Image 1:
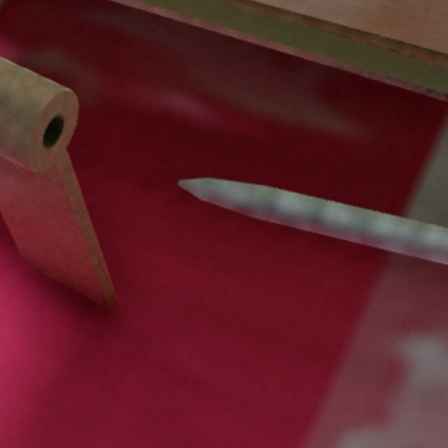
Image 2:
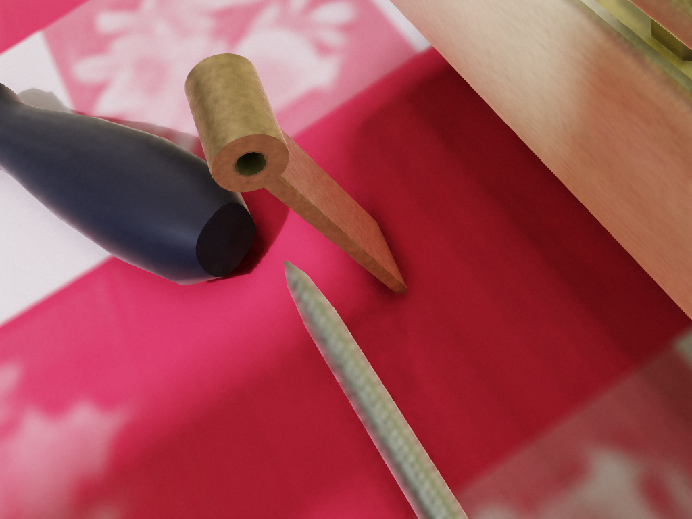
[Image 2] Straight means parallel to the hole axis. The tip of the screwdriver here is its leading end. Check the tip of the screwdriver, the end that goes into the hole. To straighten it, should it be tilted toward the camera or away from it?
Toward the camera

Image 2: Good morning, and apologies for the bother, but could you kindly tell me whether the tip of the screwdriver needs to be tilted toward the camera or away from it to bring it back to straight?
Toward

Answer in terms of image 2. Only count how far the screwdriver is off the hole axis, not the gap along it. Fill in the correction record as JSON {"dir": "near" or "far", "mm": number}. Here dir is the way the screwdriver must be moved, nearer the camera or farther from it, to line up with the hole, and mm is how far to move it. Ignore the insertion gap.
{"dir": "far", "mm": 1.7}

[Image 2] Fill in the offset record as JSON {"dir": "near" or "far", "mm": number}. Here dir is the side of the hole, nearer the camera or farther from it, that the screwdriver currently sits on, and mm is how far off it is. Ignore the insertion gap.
{"dir": "near", "mm": 1.7}

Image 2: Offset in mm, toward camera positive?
1.7 mm

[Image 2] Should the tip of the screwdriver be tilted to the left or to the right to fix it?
The tip should be tilted to the right.

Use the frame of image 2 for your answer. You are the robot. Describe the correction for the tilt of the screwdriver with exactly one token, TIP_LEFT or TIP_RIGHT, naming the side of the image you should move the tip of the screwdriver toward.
TIP_RIGHT

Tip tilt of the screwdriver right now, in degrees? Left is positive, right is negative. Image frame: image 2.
+9°
